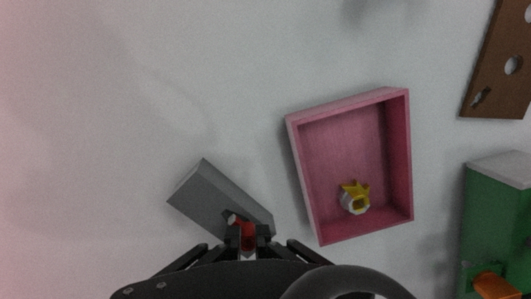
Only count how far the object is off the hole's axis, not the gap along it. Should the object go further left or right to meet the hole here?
left
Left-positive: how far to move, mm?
5 mm
